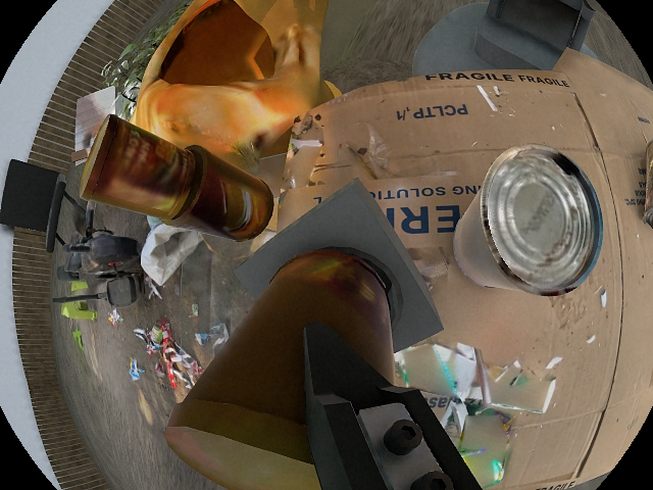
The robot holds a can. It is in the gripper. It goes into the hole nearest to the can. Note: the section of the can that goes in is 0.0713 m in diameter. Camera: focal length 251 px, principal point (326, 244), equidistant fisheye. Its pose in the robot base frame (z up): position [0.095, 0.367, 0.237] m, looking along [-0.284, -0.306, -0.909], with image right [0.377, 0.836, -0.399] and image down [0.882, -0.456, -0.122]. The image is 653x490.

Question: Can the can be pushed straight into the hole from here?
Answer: Not yet. Move the can 7.1 mm to the right and 6.0 mm further from the camera. Then slide it straight in.
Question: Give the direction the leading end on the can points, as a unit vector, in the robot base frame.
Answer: [-0.49, -0.02, -0.87]
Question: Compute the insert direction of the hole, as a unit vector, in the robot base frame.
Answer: [-0.50, 0.00, -0.87]
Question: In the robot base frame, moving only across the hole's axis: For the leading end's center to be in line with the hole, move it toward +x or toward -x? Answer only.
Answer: +x
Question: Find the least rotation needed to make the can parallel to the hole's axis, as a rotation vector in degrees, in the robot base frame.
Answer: [1, 0, -1]
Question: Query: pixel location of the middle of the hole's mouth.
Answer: (340, 305)
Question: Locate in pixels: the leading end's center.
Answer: (328, 304)
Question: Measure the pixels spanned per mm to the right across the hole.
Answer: 1.6
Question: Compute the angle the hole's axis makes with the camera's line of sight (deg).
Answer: 34°
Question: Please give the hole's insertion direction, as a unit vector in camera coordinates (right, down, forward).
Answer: [0.16, -0.33, 0.93]
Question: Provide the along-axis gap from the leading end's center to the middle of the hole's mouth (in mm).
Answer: 10.6 mm
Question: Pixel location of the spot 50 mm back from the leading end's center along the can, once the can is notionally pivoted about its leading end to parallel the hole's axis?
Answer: (310, 365)
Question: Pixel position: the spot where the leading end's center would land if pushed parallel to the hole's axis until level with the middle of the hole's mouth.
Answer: (331, 295)
